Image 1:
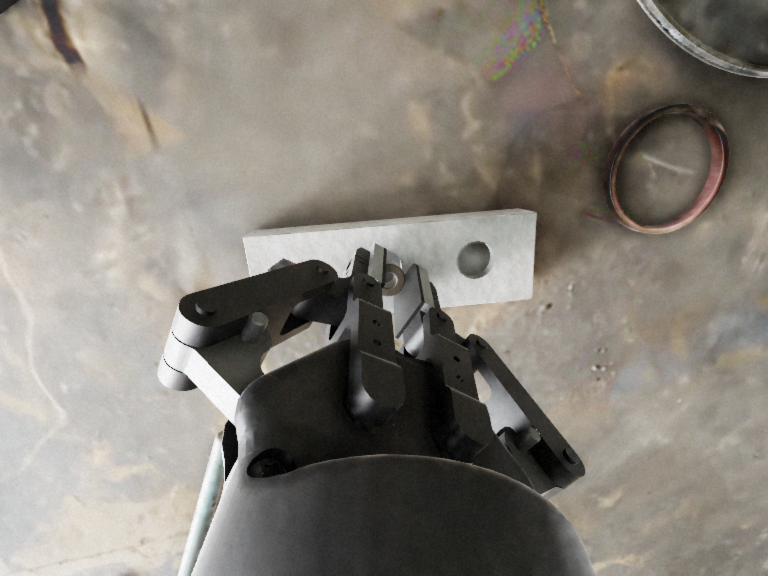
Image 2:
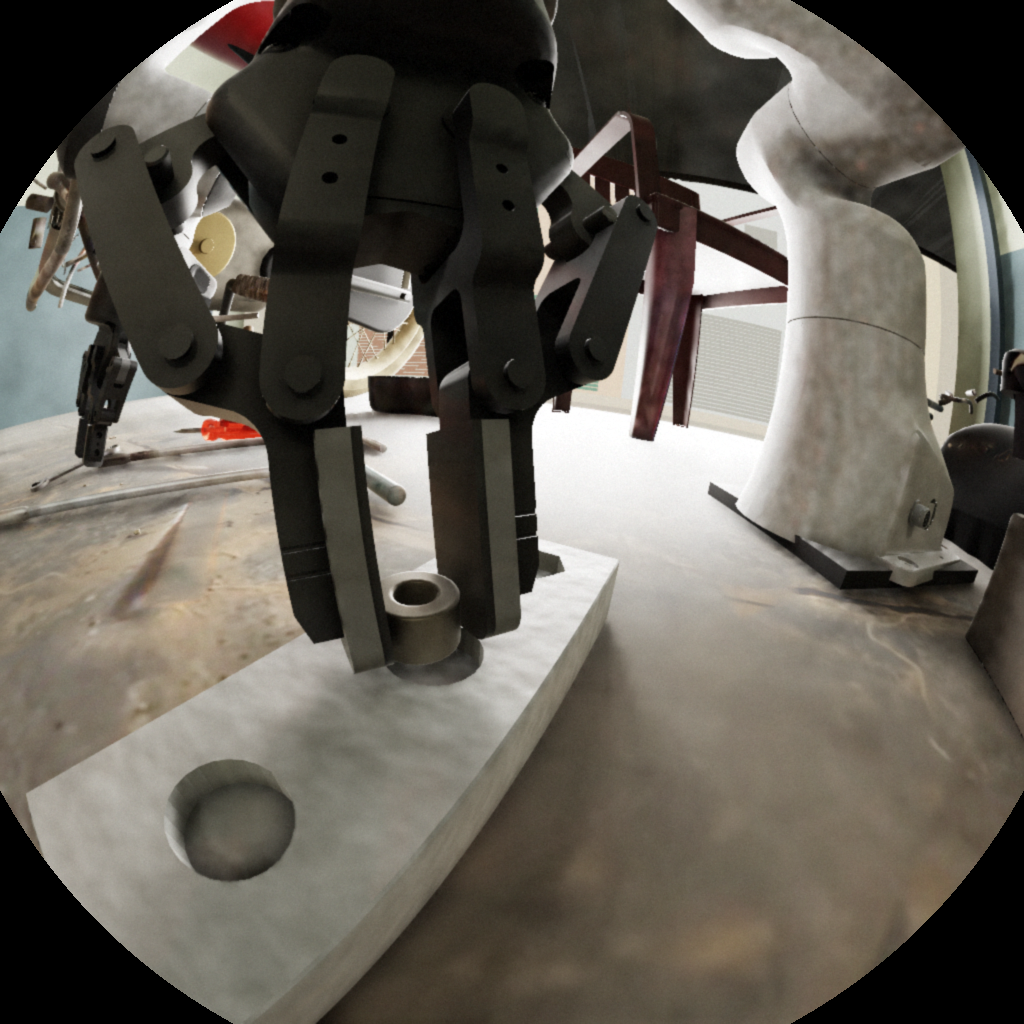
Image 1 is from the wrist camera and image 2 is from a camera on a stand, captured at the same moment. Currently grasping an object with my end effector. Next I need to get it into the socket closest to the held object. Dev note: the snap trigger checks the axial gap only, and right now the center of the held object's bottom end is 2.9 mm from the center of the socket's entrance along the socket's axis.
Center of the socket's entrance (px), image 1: (382, 268)
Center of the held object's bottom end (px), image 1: (385, 274)
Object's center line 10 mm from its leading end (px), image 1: (388, 280)
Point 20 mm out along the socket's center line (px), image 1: (385, 279)
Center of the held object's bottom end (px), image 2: (417, 637)
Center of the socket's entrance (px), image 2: (432, 650)
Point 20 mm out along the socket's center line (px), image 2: (432, 561)
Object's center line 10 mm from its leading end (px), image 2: (414, 595)
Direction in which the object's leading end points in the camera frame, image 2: [-0.07, 0.93, 0.35]
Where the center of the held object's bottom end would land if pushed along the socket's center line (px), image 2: (418, 649)
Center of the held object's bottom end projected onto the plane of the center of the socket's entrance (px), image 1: (385, 273)
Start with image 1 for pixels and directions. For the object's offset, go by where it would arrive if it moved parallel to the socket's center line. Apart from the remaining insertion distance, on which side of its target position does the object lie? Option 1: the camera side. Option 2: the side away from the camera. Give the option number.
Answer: 2
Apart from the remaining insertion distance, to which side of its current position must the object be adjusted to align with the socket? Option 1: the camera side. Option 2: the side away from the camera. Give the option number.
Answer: 1
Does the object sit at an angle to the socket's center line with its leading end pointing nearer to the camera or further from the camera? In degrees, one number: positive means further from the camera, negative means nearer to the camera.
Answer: -1
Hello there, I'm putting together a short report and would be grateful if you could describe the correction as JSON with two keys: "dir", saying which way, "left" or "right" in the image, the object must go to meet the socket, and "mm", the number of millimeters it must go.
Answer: {"dir": "left", "mm": 0.7}
